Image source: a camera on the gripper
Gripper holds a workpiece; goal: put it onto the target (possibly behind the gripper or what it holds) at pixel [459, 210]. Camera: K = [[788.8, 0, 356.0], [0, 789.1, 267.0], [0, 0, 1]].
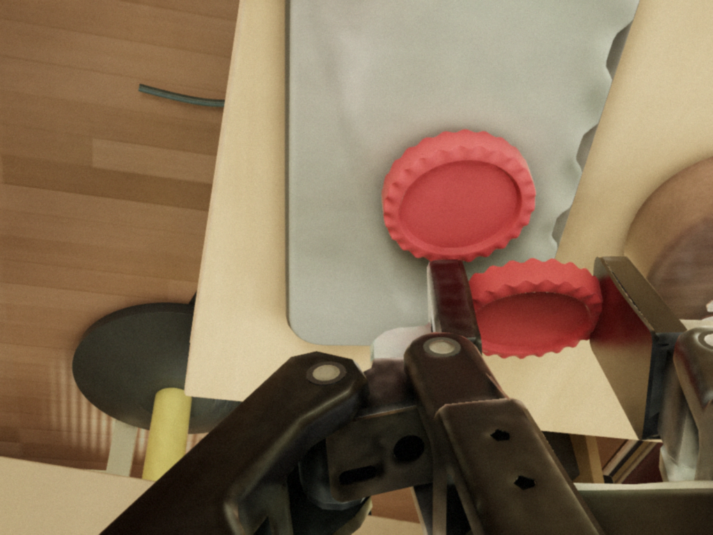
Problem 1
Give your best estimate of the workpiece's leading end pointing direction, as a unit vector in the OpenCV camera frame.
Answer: [0.00, -0.83, 0.56]

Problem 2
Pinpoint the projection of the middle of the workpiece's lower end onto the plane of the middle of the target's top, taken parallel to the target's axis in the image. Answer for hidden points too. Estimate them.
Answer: (515, 264)

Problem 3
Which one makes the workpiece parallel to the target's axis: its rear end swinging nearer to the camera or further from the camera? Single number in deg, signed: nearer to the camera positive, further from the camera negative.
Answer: 10

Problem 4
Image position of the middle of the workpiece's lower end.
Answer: (524, 299)

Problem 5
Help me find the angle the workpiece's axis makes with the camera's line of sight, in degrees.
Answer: 59°

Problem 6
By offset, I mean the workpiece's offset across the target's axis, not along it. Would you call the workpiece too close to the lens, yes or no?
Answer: No

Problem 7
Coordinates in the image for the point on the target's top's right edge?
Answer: (536, 190)

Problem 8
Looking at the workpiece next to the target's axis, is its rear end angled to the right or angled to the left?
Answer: Left

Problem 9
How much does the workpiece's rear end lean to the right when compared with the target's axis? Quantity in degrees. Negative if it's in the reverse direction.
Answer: -6

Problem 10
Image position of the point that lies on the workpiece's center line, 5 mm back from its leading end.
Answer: (527, 319)

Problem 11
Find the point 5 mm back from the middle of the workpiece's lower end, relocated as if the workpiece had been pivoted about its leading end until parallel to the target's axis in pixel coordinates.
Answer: (529, 316)

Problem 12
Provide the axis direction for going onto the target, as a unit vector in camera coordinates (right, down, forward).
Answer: [-0.05, -0.71, 0.71]

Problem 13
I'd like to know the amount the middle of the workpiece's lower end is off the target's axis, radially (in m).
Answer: 0.0218 m
